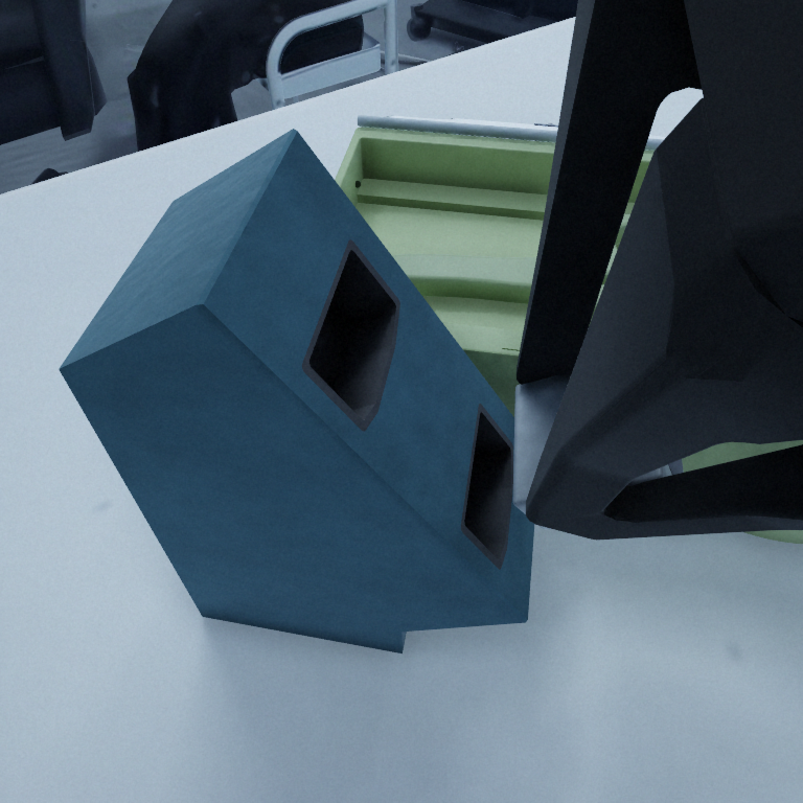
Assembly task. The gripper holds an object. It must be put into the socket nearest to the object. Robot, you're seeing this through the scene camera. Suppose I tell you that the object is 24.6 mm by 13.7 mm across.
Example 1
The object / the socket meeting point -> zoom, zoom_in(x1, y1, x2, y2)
zoom_in(350, 310, 690, 650)
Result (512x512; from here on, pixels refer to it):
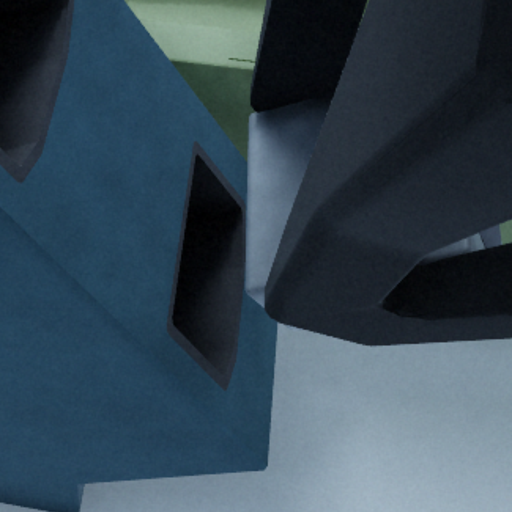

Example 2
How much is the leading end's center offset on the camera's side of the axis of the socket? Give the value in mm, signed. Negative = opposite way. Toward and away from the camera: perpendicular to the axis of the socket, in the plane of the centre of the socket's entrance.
-1

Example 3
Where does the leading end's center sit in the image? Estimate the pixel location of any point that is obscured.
(269, 221)

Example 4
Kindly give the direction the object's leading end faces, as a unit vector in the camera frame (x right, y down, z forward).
[-0.81, 0.23, 0.53]

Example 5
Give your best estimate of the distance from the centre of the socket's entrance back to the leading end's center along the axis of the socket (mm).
8

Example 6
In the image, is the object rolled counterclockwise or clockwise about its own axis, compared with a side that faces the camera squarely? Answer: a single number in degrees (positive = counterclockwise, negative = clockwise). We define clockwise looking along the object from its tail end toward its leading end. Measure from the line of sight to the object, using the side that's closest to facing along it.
-31

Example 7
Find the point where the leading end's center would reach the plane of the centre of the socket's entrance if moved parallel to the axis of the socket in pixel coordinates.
(211, 233)

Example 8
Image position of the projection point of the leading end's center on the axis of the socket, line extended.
(271, 252)

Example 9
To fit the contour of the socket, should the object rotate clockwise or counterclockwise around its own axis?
Clockwise

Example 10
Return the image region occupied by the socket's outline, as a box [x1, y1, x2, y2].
[171, 151, 247, 383]

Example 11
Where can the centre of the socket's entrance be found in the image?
(212, 264)

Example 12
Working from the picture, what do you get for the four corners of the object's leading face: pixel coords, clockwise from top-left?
(246, 112), (291, 161), (292, 335), (242, 293)

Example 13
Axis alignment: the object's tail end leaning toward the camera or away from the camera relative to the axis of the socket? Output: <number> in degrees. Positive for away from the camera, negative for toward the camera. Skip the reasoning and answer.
0

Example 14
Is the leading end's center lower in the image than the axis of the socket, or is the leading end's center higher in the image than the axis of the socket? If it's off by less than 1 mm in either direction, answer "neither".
Higher

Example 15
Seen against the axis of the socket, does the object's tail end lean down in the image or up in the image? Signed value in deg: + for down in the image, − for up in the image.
0
